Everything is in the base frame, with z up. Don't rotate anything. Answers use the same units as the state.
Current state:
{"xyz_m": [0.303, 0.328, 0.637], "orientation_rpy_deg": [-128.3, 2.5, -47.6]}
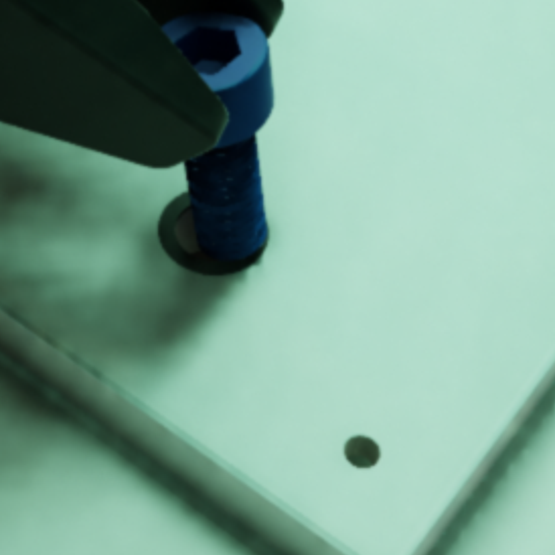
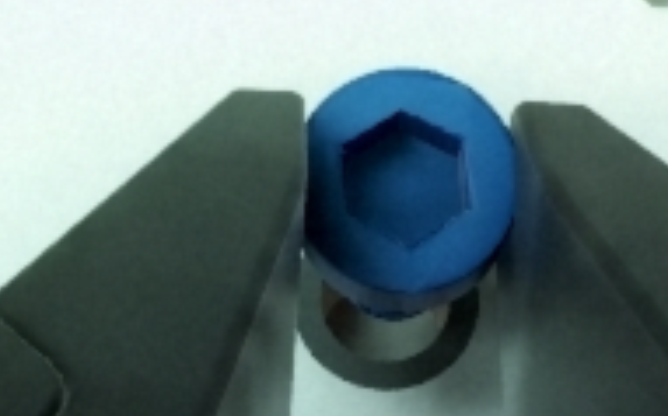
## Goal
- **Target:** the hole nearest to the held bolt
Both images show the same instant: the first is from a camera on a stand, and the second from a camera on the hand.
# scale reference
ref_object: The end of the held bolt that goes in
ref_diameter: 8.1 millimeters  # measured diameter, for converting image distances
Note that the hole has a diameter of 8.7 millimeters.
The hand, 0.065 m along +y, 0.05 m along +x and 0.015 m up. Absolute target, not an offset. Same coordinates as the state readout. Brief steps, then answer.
Now at [0.303, 0.328, 0.637]
Move by [0.050, 0.065, 0.015]
x: 0.303 + 0.050 = 0.353
y: 0.328 + 0.065 = 0.393
z: 0.637 + 0.015 = 0.652
Answer: [0.353, 0.393, 0.652]
